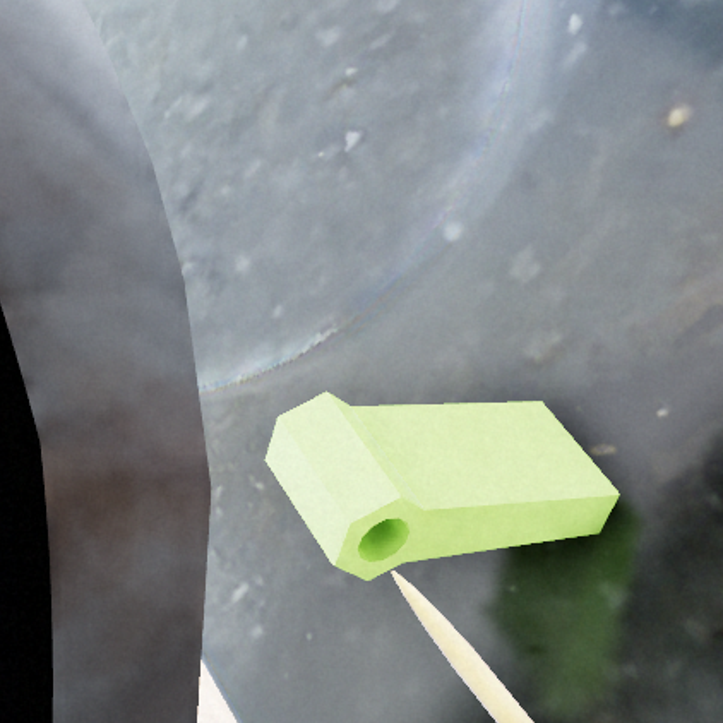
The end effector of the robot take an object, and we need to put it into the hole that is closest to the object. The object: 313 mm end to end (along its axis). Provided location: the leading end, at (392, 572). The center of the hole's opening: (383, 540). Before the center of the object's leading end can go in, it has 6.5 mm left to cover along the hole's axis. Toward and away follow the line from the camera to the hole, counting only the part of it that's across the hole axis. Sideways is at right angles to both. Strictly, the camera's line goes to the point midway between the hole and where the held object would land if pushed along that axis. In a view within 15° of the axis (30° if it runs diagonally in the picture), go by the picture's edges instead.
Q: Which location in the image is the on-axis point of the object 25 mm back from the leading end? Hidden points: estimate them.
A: (475, 670)

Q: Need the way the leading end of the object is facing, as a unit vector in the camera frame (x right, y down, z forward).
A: [-0.49, -0.64, 0.58]

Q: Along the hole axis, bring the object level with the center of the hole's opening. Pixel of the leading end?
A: (375, 545)

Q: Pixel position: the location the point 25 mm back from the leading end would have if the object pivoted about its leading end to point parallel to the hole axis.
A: (467, 682)

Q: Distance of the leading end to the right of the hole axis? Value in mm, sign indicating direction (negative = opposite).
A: -1.7

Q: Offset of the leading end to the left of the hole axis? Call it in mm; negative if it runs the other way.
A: 1.7

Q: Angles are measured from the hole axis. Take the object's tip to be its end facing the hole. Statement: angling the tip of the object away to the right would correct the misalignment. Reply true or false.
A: true

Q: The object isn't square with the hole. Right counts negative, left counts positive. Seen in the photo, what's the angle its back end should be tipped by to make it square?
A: 5°

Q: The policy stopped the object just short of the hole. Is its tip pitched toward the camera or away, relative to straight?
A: Its tip is pitched away from the camera.
